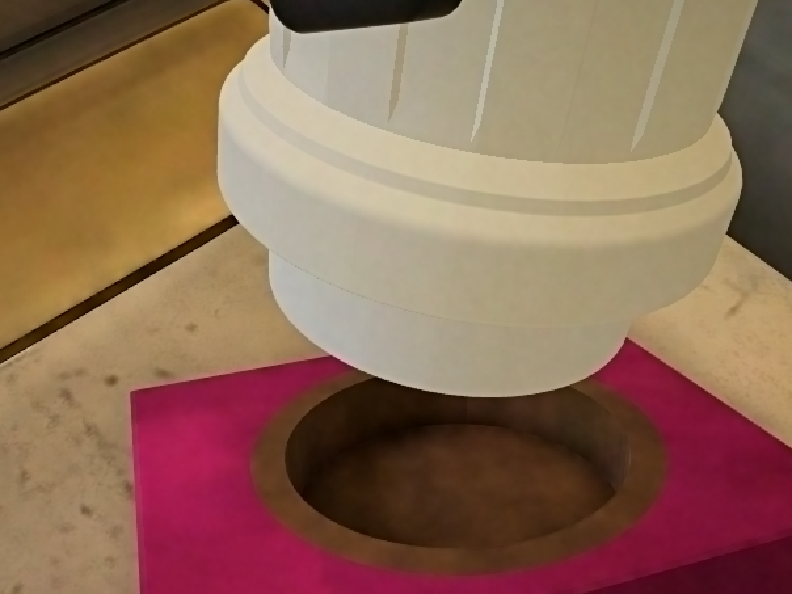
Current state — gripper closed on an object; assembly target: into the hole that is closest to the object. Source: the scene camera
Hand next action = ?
Tilt the object's rear end 10 degrees to the left and 12 degrees further from the camera, pivoting on its leading end. Then push it straight in.
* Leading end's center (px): (449, 280)
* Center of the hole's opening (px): (454, 440)
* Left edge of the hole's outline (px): (287, 442)
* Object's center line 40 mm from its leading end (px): (500, 22)
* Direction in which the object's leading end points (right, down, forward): [-0.12, 0.77, 0.62]
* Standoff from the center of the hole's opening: 30 mm
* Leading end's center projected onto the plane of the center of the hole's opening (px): (453, 440)
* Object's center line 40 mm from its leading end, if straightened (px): (444, 9)
